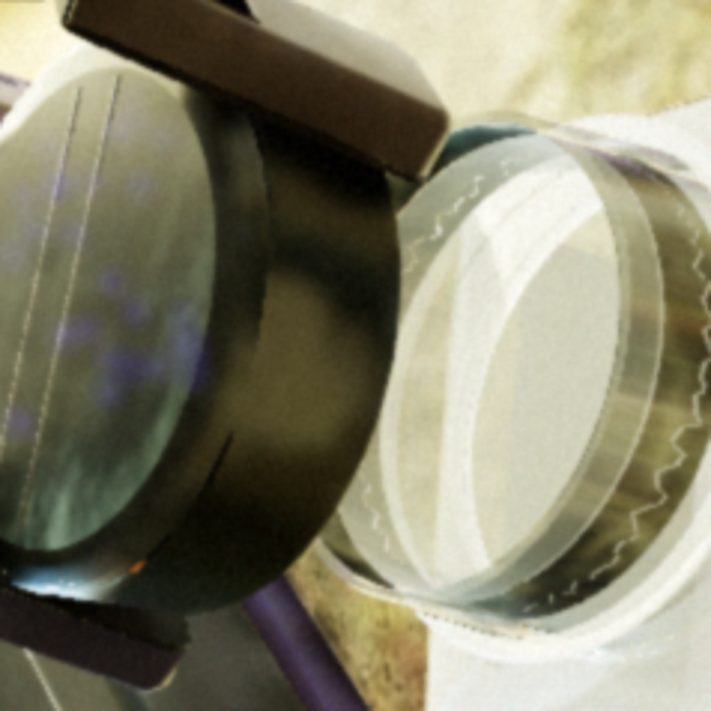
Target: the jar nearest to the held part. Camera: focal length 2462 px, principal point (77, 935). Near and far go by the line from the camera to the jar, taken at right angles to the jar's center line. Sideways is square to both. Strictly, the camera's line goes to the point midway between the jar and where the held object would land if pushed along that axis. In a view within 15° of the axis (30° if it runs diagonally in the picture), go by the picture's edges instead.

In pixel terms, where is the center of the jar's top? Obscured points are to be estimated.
(441, 360)
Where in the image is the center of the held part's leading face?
(223, 348)
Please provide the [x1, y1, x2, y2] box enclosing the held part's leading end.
[71, 75, 404, 615]
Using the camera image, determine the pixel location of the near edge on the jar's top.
(616, 406)
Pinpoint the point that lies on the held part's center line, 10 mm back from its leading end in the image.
(145, 330)
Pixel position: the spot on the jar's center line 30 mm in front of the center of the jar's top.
(207, 294)
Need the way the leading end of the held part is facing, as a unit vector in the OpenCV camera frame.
[0.82, 0.05, 0.57]
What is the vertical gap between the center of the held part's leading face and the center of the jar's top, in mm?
12
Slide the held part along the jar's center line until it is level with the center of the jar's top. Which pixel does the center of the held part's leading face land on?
(308, 371)
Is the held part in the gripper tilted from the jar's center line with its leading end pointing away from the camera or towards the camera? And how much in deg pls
1° towards
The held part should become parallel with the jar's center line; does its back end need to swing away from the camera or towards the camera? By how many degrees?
1° towards
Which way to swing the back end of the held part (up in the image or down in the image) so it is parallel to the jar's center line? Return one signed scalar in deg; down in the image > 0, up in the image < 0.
-1
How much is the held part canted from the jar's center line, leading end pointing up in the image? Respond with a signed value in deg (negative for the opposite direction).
1
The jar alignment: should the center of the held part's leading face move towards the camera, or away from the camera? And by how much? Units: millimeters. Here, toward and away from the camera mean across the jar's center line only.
20 mm towards
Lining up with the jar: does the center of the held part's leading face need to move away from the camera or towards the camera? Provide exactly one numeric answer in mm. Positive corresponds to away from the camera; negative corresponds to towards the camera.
-20
